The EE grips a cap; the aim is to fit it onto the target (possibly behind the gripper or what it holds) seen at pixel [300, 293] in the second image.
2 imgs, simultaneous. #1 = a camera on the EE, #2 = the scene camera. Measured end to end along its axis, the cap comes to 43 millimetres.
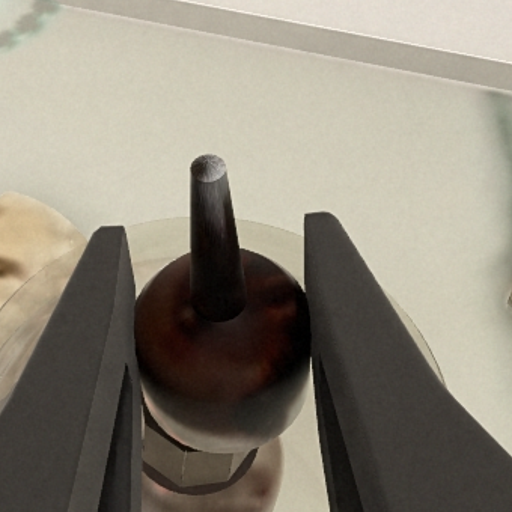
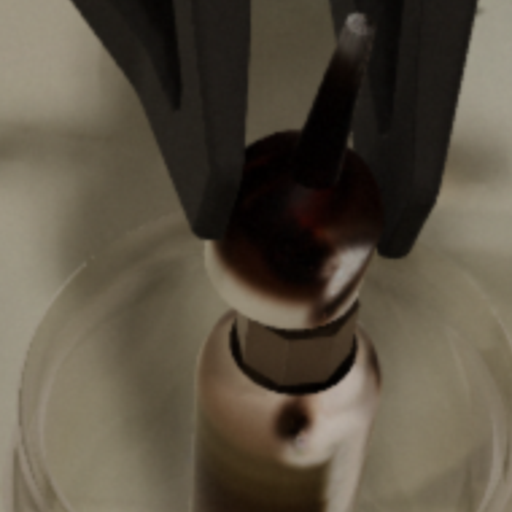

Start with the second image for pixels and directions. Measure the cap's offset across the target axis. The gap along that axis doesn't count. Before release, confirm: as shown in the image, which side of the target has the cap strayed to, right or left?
Left
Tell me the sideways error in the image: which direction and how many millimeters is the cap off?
Left, 2.8 mm
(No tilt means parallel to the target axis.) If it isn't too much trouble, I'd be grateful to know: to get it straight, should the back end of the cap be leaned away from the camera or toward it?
Toward
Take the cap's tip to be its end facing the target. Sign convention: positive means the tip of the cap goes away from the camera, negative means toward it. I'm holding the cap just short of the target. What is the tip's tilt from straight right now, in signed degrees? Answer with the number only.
-2
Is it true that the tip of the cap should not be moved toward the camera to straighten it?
Yes
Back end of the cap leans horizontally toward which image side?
Right
